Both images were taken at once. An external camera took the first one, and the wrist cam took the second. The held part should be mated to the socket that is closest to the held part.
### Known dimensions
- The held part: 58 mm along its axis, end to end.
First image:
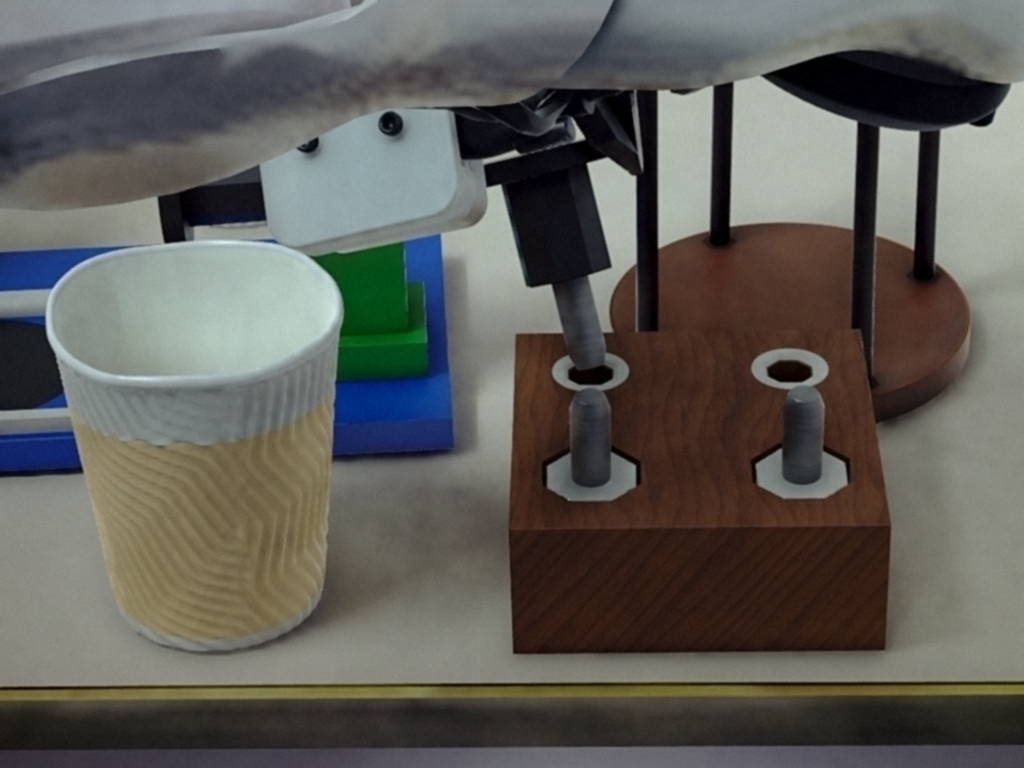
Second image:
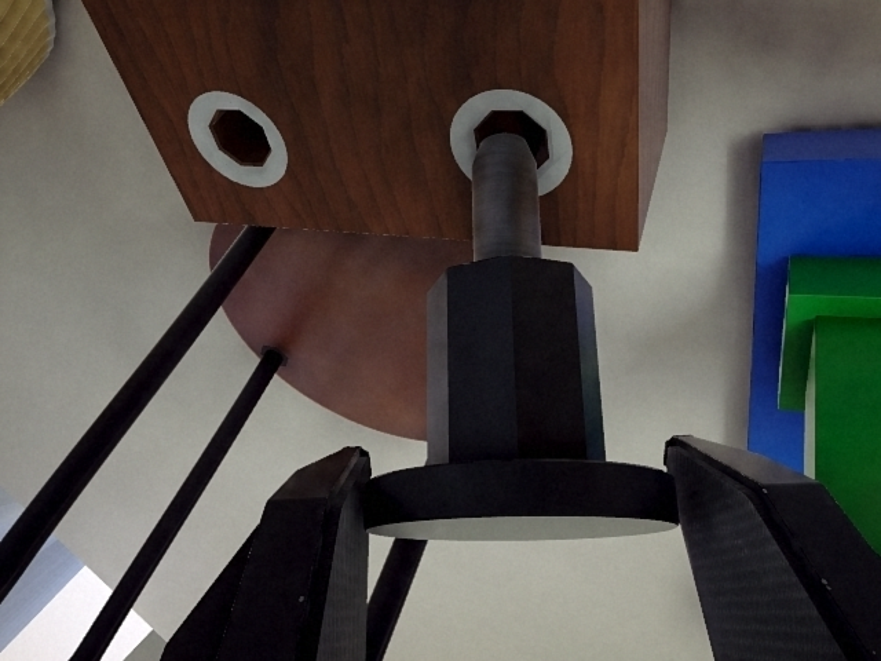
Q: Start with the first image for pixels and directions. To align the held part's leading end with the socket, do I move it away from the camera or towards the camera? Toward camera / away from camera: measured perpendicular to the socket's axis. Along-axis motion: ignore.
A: away
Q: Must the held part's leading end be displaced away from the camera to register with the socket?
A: yes
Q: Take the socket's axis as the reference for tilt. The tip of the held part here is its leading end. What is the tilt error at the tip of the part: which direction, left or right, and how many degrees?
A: Right, 13°
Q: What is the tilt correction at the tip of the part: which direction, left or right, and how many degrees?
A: Left, 13°
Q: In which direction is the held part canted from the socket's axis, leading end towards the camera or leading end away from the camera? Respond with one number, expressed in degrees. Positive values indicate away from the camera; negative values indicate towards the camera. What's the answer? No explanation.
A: -26
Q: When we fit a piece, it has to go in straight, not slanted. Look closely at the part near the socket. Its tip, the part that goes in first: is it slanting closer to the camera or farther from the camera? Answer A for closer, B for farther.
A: A
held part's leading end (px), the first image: [591, 367]
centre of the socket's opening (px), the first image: [590, 371]
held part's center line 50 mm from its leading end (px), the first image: [545, 180]
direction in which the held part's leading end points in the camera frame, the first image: [0.24, 0.97, 0.09]
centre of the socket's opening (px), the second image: [509, 147]
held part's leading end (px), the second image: [503, 145]
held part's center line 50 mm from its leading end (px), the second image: [516, 468]
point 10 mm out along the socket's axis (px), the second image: [492, 183]
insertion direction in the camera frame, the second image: [0.32, -0.71, 0.63]
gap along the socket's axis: 2 mm
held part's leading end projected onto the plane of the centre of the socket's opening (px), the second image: [507, 136]
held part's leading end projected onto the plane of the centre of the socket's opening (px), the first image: [591, 374]
